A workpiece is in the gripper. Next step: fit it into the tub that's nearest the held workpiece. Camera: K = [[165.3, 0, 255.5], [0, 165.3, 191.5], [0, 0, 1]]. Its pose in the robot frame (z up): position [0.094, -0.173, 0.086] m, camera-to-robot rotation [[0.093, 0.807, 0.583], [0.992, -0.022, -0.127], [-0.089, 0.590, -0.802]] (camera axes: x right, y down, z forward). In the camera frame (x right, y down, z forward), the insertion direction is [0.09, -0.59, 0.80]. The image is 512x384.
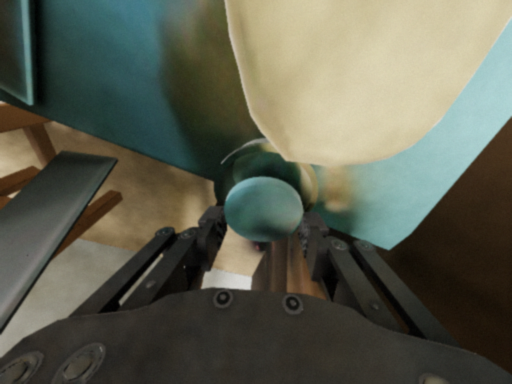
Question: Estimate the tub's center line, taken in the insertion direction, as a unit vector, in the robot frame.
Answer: [0.00, 0.00, -1.00]
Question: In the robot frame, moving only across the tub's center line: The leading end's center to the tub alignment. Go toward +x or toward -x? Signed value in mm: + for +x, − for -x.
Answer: 4.9
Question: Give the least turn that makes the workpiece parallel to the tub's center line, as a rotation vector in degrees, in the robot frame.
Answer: [1, -2, 0]
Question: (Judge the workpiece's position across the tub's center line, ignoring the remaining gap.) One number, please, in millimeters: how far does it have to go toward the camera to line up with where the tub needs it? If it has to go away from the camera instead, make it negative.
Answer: -5.0 mm
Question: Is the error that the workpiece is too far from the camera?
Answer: No
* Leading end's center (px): [263, 205]
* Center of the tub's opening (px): [264, 195]
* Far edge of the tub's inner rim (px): [261, 226]
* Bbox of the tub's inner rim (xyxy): [219, 151, 311, 226]
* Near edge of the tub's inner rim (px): [267, 151]
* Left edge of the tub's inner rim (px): [219, 191]
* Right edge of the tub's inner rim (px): [310, 198]
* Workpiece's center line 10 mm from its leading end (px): [262, 218]
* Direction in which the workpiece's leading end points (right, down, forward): [0.07, -0.62, 0.78]
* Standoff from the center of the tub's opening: 17.3 mm
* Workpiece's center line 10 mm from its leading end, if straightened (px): [262, 218]
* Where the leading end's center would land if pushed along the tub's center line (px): [264, 189]
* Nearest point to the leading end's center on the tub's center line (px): [263, 212]
